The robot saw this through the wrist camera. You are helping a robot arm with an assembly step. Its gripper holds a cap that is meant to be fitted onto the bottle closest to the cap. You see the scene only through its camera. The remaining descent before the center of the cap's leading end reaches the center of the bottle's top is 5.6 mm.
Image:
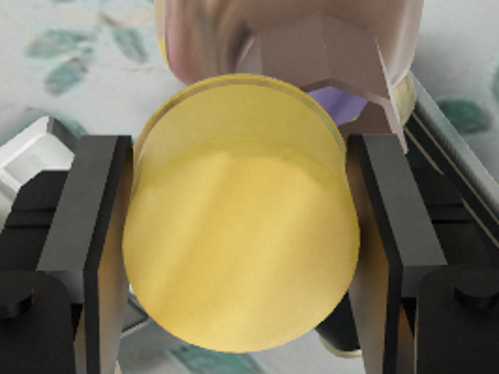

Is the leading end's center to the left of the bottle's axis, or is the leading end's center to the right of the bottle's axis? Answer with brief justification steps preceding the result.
Leading end at (239, 177), bottle at (322, 150)
Gap along the axis ≈ 5.6 mm
Pushed straight on, it lands at (238, 152)
Its miss has a component of 83.8 px to the left
Scale that way ≈ 6.52 px/mm
Offset = 83.8 / 6.52 = 12.9 mm
So: left
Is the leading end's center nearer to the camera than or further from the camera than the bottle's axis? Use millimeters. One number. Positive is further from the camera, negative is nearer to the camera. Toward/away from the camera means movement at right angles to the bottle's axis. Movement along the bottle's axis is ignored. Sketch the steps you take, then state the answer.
Leading end at (239, 177), bottle at (322, 150)
Gap along the axis ≈ 5.6 mm
Pushed straight on, it lands at (238, 152)
Its miss has a component of 6.5 px nearer to the camera
Scale that way ≈ 5.1 px/mm
Offset = 6.5 / 5.1 = 1.3 mm
So: -1.3
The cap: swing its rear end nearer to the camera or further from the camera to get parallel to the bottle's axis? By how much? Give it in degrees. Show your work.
If it were straight, the cap would be seen about 41° from end-on
It's seen about 25° from end-on
Its rear end leans 41 - 25 = 16° nearer to the camera, so its leading end points further from the camera
So: 16° further
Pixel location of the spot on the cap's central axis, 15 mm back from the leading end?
(241, 225)
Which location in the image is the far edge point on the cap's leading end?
(251, 275)
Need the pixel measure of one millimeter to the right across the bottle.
6.5
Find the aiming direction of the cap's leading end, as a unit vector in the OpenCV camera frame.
[-0.08, -0.24, 0.97]
